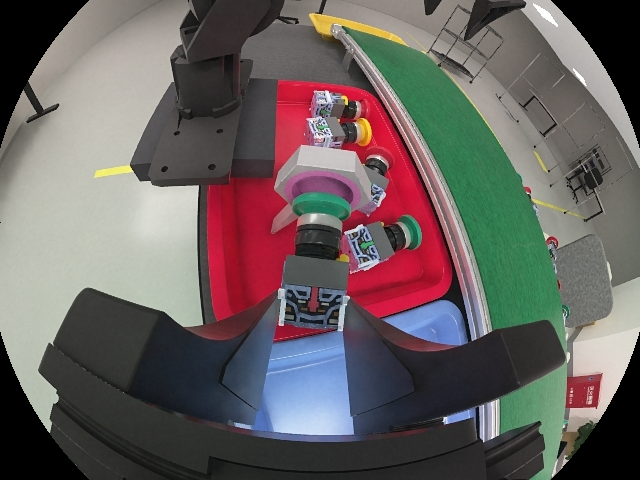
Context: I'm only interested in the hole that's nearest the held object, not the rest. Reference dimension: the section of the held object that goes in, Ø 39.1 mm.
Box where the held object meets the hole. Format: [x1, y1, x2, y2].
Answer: [200, 100, 450, 350]
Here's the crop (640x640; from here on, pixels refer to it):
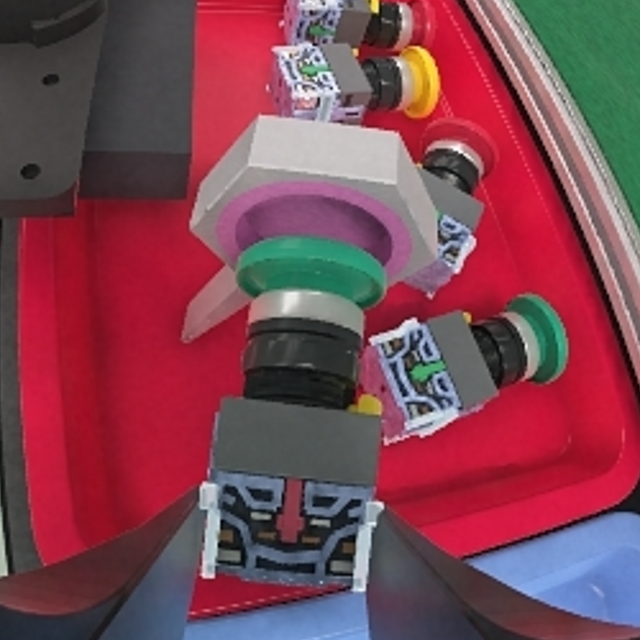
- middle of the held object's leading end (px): [313, 261]
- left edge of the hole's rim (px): [234, 235]
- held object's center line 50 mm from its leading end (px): [292, 452]
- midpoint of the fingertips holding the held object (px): [281, 506]
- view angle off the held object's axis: 66°
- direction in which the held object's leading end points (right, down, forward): [0.10, -0.96, 0.25]
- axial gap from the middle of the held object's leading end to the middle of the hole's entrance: 3.1 mm
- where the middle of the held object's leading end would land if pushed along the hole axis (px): [314, 251]
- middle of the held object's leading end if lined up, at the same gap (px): [312, 254]

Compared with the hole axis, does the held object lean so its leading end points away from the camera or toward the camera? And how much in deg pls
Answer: toward, 8°

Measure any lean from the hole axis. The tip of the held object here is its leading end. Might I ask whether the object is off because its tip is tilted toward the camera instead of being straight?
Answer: Yes

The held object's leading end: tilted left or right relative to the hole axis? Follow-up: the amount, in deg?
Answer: left, 1°

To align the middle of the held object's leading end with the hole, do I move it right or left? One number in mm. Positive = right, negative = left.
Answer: -0.5

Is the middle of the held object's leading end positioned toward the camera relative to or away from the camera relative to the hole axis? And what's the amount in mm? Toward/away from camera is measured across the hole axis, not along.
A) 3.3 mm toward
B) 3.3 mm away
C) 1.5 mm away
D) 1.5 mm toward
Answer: B

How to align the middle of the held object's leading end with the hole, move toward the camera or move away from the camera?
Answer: toward
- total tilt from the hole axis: 8°
